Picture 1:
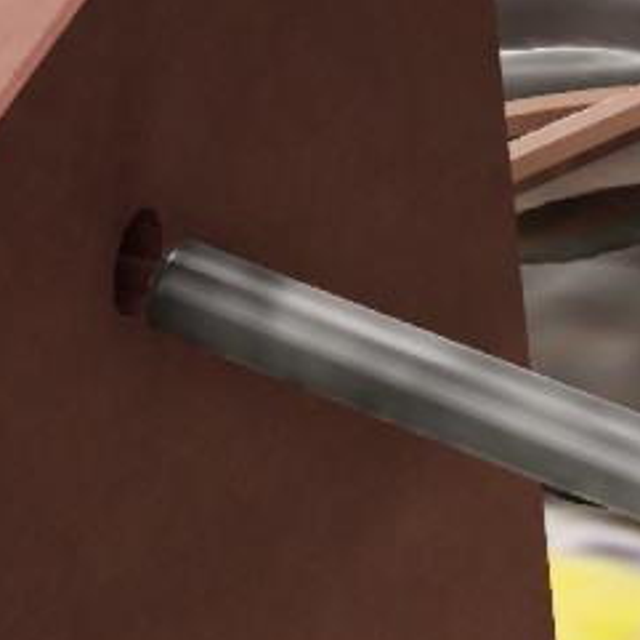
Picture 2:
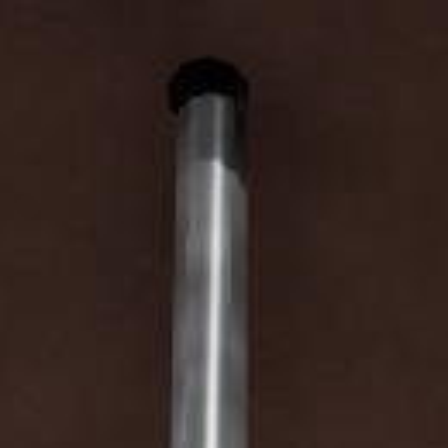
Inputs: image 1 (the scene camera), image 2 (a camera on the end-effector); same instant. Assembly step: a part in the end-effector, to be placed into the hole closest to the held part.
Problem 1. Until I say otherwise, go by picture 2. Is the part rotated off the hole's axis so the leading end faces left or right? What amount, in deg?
3° left
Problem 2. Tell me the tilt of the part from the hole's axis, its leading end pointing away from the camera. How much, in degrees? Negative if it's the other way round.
-11
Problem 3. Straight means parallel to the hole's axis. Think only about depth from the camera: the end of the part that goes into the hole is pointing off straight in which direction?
Toward the camera
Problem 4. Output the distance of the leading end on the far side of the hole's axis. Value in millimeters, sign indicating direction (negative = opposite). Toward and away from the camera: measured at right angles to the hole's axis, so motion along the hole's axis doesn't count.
0.8
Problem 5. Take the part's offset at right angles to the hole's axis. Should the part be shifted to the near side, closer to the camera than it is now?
Yes
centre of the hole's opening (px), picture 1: (138,263)
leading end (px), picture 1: (161,280)
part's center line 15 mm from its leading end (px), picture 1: (418,380)
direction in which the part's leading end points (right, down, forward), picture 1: [-0.89, -0.36, 0.27]
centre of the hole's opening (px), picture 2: (208,95)
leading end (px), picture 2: (212,115)
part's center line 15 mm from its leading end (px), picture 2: (210,271)
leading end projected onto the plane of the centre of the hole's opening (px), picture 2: (213,106)
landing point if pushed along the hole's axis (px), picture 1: (140,276)
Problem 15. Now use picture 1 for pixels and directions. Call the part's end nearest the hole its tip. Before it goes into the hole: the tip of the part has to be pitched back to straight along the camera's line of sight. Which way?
Away from the lens
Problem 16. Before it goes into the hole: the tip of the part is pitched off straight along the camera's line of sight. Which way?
Toward the lens
